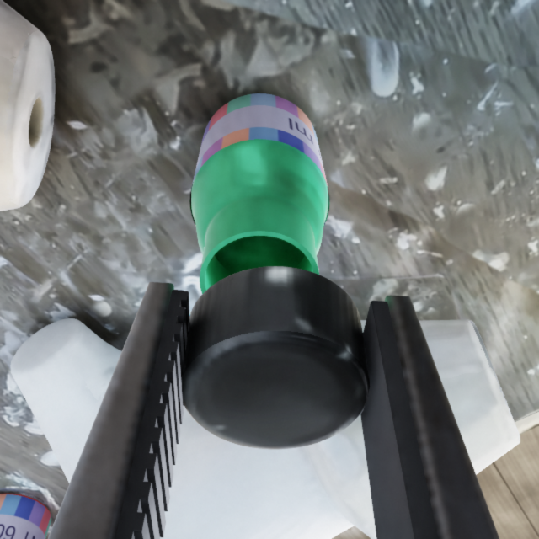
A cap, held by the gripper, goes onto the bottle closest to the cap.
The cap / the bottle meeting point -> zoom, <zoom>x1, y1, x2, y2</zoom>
<zoom>110, 180, 370, 440</zoom>
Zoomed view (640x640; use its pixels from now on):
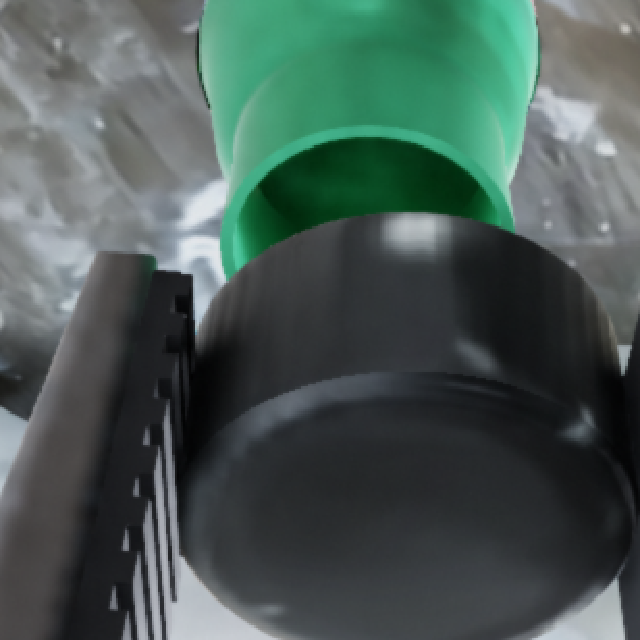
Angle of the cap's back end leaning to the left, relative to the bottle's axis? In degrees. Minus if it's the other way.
1
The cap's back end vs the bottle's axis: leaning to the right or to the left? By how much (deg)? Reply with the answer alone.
left, 1 degree
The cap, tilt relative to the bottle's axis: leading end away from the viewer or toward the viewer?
toward
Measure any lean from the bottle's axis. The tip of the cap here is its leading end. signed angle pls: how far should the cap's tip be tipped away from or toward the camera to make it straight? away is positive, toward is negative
+5°
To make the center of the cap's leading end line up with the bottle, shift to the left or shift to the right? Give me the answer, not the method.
left
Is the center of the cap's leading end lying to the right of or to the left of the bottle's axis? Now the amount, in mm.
right, 3.1 mm
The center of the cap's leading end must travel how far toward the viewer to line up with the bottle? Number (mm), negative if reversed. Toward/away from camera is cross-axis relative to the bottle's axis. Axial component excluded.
-0.1
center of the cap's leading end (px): [405, 371]
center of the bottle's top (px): [368, 252]
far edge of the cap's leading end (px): [405, 504]
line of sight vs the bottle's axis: 36 degrees
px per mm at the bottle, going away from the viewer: 8.5
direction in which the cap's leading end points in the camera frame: [0.00, -0.65, 0.76]
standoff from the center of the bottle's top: 17.2 mm
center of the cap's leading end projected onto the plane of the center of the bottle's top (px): [401, 251]
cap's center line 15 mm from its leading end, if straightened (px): [409, 503]
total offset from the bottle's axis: 3.1 mm
